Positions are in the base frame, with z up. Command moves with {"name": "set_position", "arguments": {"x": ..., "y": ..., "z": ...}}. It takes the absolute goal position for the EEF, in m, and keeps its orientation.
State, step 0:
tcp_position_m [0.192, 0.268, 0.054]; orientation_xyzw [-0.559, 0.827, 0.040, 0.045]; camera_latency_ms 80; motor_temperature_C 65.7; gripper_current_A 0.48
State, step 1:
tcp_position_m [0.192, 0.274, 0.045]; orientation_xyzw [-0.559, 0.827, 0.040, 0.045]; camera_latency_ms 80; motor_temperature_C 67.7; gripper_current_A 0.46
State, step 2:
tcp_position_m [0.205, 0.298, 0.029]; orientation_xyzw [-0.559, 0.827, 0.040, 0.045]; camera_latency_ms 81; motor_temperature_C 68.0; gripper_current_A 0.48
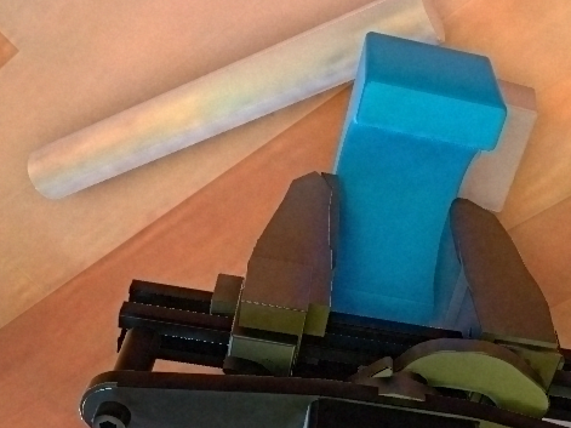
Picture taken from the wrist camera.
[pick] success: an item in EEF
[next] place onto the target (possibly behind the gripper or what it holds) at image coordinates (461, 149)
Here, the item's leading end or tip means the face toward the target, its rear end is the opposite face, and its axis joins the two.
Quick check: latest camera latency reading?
81 ms
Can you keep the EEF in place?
{"name": "set_position", "arguments": {"x": 0.205, "y": 0.298, "z": 0.029}}
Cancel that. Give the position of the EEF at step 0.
[0.192, 0.268, 0.054]
